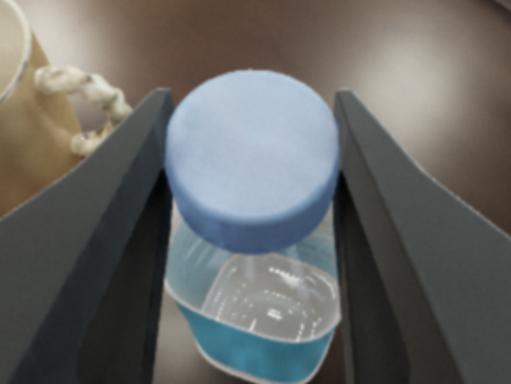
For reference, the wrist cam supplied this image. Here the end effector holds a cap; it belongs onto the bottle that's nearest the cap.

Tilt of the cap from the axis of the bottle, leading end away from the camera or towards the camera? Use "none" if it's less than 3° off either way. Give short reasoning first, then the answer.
Leading end at x=253, y=179
10 mm back along its center line: x=252, y=156
If it were straight, that would be at x=251, y=152
The difference has a component of 3.7 px towards the camera
At about 4.88 px/mm, that's 3.7 / 4.88 = 0.8 mm
Its upper end leans asin(0.8 / 10) = 5° that way, so its leading end points away from the camera
Answer: Away
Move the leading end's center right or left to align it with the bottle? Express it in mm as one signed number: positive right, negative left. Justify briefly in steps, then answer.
Leading end at x=253, y=179, bottle at x=267, y=124
Gap along the axis ≈ 2.9 mm
Pushed straight on, it lands at x=253, y=186
Its miss has a component of 15.9 px left
Scale that way ≈ 5.05 px/mm
Offset = 15.9 / 5.05 = 3.1 mm
Answer: +3.1
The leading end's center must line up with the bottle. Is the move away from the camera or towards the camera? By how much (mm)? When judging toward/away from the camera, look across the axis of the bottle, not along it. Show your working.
Leading end at x=253, y=179, bottle at x=267, y=124
Gap along the axis ≈ 2.9 mm
Pushed straight on, it lands at x=253, y=186
Its miss has a component of 61.4 px towards the camera
Scale that way ≈ 4.31 px/mm
Offset = 61.4 / 4.31 = 14.2 mm
Answer: 14.2 mm away
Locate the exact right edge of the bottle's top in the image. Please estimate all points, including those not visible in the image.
x=333, y=121
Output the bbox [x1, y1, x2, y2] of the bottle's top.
[202, 73, 332, 181]
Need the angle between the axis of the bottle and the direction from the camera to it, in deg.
33
